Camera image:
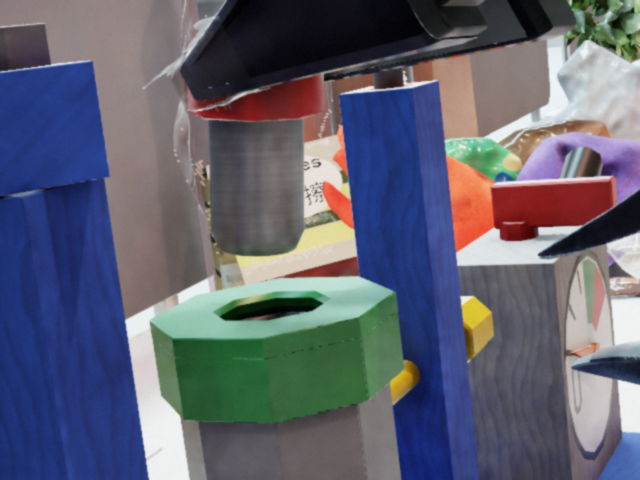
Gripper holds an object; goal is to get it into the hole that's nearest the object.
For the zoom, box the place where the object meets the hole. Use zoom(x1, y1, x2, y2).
zoom(50, 80, 390, 420)
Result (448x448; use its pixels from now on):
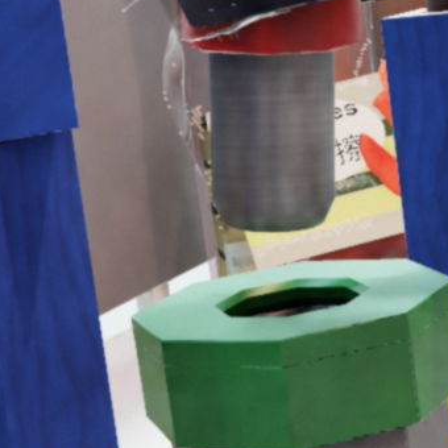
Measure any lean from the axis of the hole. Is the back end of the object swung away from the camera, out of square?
No
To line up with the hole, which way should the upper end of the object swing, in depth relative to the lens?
Away from the lens
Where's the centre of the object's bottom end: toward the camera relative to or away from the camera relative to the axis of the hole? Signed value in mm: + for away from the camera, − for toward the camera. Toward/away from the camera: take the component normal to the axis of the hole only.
1
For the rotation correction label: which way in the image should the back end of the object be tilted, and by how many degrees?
Left, 6°
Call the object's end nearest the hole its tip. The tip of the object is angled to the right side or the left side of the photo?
It is angled to the left side.
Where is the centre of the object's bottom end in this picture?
[273, 221]
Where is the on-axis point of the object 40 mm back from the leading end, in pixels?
[271, 24]
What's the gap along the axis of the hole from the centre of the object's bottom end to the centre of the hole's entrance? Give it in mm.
16 mm
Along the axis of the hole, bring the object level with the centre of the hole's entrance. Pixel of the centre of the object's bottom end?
[283, 297]
